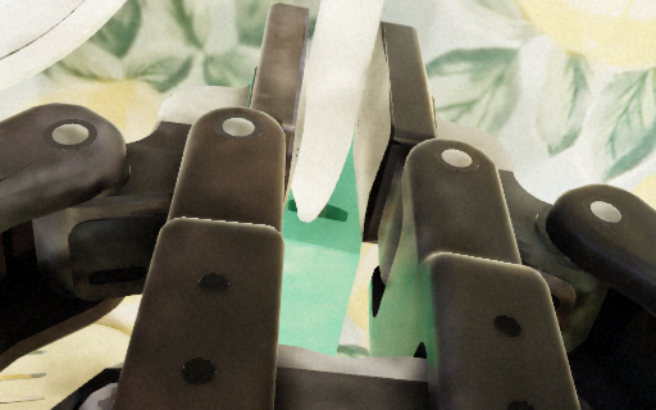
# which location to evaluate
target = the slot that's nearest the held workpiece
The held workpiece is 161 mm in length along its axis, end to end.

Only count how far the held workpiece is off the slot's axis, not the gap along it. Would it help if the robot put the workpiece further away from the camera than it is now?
Yes

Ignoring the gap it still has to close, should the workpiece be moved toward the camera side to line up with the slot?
No

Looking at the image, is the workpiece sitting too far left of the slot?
Yes

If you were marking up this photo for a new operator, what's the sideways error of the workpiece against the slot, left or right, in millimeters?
Left, 2 mm

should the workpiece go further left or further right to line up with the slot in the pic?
further right

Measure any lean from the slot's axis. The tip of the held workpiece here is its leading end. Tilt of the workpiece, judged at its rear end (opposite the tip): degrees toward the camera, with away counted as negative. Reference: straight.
8°
